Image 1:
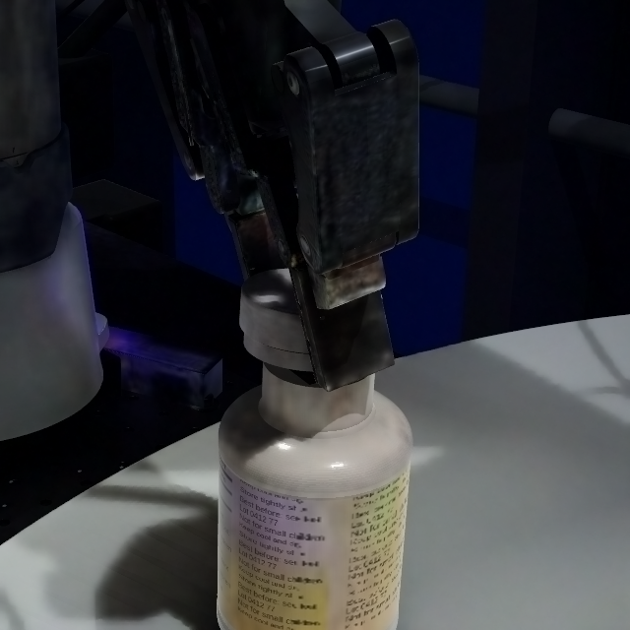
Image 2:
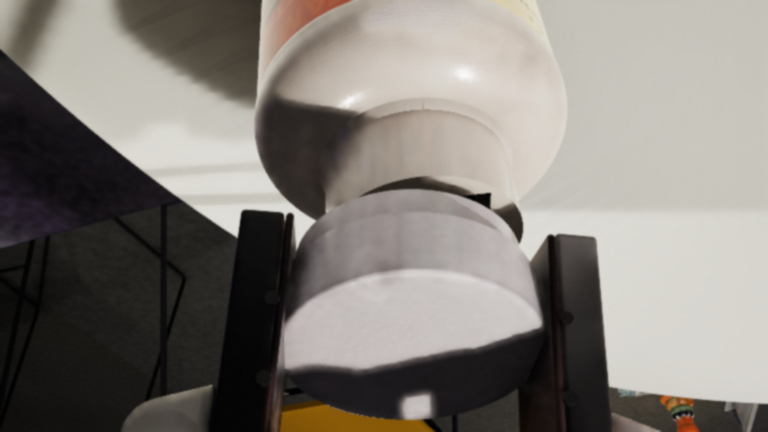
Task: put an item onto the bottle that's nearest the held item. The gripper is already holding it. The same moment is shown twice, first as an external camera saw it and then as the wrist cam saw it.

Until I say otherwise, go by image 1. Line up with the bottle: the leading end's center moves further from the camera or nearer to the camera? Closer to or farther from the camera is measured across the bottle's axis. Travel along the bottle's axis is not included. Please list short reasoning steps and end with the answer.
Image 1: leading end at (307, 345), bottle at (319, 359)
Image 2: leading end at (407, 268), bottle at (425, 241)
Let g be the gap along the axis, d the offset away from image 1's camera, and s the offset to the right in image 1
s ≈ -3.5 mm
In image 1 it looks 4.0 mm out along the axis: 0.88 g + 0.47 d = 4.0
In image 2 it looks -3.4 mm across the axis (right is positive): -0.8 d + 0.6 s = -3.4
Solving: g = 3.7 mm, d = 1.6 mm
Answer: Nearer
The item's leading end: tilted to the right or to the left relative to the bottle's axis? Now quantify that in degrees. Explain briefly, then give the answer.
Leading end at (307, 345)
10 mm back along its center line: (310, 312)
If it were straight, that would be at (309, 313)
The difference has a component of 1.2 px to the right
At about 3.57 px/mm, that's 1.2 / 3.57 = 0.3 mm
Its tail end leans asin(0.3 / 10) = 2° that way, so its leading end points to the left
Answer: 2 degrees left
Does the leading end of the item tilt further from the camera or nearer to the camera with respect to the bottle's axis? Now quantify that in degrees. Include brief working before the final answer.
If it were straight, the item would be seen about 62° from end-on
It's seen about 67° from end-on
Its tail end leans 67 - 62 = 5° further from the camera, so its leading end points nearer to the camera
Answer: 5 degrees nearer
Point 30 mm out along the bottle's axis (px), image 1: (323, 263)
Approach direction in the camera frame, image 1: [-0.04, 0.89, 0.45]
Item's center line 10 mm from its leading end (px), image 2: (409, 319)
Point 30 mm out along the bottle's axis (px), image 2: (447, 415)
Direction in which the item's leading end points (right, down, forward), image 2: [-0.01, -0.73, 0.68]
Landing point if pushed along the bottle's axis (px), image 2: (405, 250)
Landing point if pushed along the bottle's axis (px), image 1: (307, 356)
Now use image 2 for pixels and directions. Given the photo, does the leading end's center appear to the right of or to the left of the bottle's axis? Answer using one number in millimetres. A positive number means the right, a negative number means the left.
-3.3
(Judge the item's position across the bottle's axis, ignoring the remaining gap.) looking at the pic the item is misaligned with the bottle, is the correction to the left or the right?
to the right
